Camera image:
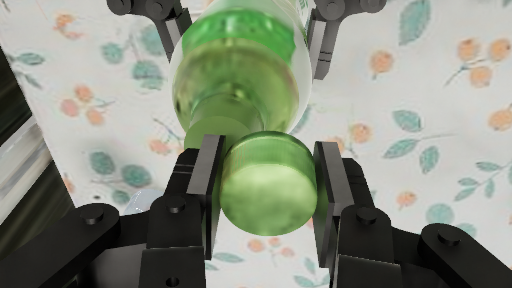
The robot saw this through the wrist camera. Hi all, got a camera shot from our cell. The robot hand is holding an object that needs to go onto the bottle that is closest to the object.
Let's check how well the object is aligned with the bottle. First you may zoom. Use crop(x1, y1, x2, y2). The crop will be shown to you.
crop(70, 0, 350, 280)
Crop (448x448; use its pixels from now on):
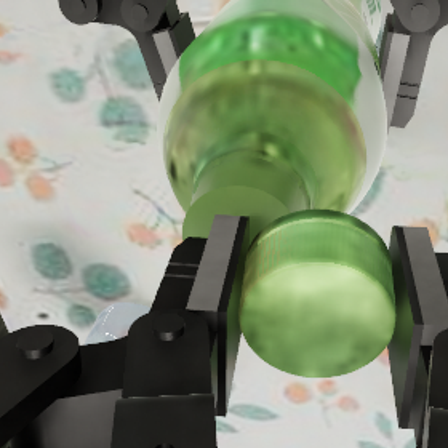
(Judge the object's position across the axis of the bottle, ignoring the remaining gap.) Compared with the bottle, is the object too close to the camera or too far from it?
Too far
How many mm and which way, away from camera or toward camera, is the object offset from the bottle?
0.6 mm away from the camera.
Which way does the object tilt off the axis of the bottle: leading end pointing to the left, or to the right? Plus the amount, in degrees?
4° left
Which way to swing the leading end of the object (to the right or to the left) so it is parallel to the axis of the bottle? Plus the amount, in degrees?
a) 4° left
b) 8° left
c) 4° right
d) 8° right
c
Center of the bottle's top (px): [240, 239]
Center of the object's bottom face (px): [318, 270]
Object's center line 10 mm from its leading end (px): [317, 301]
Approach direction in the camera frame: [0.09, -0.50, 0.86]
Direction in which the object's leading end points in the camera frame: [0.03, -0.56, 0.83]
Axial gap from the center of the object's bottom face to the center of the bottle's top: 4.6 mm
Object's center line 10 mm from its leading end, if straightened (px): [314, 298]
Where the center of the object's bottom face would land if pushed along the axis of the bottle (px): [319, 258]
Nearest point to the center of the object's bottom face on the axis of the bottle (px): [237, 250]
